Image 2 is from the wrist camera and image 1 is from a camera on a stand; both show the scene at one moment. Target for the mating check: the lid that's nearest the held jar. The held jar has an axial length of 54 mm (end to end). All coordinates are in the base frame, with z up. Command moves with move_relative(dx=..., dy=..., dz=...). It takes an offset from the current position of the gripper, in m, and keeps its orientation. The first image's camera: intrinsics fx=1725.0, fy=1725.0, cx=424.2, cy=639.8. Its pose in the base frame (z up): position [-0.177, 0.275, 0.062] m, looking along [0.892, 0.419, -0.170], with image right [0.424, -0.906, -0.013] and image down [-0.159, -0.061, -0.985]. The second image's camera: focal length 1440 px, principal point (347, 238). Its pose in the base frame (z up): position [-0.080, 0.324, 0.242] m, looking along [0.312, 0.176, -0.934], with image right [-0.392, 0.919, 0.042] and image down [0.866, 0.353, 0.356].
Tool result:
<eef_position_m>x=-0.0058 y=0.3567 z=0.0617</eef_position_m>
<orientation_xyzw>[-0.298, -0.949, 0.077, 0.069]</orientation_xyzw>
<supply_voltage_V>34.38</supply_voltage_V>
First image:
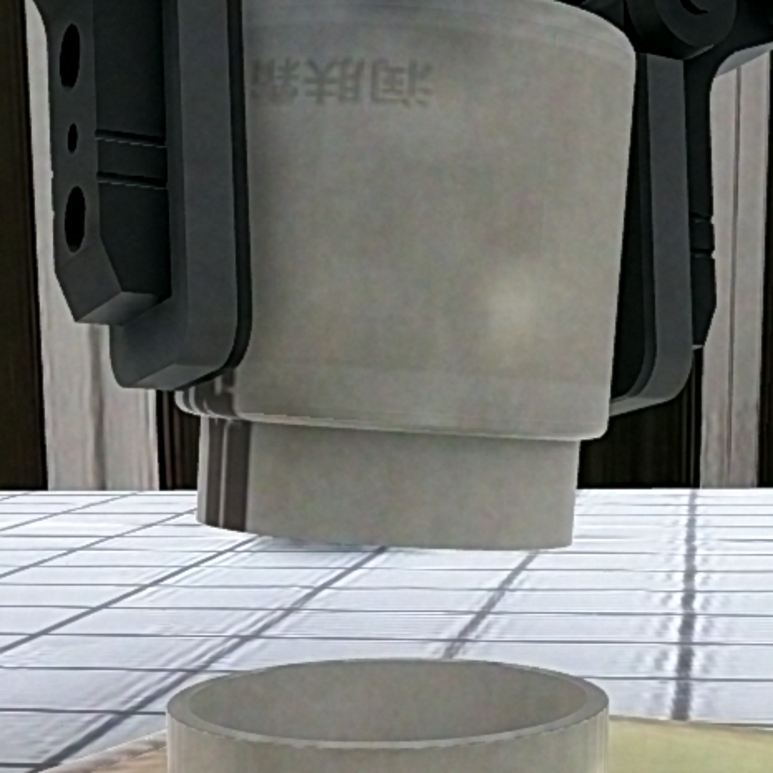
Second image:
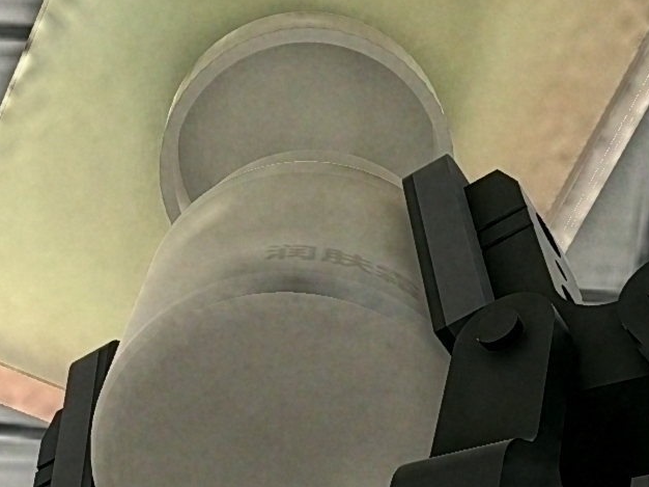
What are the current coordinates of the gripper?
x=-0.0058 y=0.3567 z=0.0617

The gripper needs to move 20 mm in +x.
move_relative(dx=0.0200, dy=0.0000, dz=0.0000)
